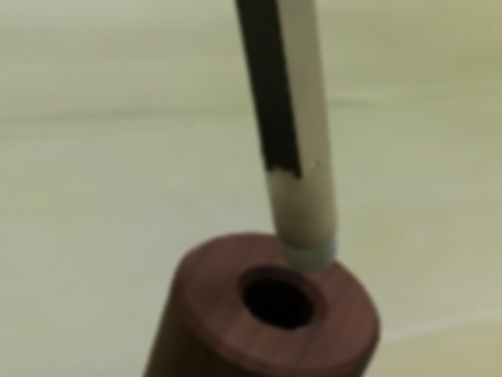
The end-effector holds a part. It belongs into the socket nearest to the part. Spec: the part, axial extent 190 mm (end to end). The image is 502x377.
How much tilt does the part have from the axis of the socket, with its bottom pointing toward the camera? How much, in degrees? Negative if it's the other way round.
-23
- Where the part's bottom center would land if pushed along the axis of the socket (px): (297, 289)
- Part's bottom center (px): (310, 254)
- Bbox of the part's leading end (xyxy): [283, 231, 338, 278]
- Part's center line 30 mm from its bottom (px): (286, 85)
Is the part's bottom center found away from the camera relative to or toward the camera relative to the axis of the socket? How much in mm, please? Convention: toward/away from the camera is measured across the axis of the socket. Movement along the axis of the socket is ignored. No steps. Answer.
Away, 2.5 mm
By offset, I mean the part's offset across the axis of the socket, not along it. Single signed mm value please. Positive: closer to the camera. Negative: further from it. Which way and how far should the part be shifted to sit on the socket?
2.5
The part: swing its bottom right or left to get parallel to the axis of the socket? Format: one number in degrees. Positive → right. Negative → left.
-16
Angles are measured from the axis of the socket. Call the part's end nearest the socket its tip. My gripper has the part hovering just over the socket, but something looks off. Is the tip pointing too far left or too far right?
Too far right.
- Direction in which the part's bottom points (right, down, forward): [0.01, 0.55, 0.83]
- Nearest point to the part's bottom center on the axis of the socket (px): (295, 262)
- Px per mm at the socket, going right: 8.3
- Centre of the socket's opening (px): (281, 296)
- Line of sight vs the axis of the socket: 51°
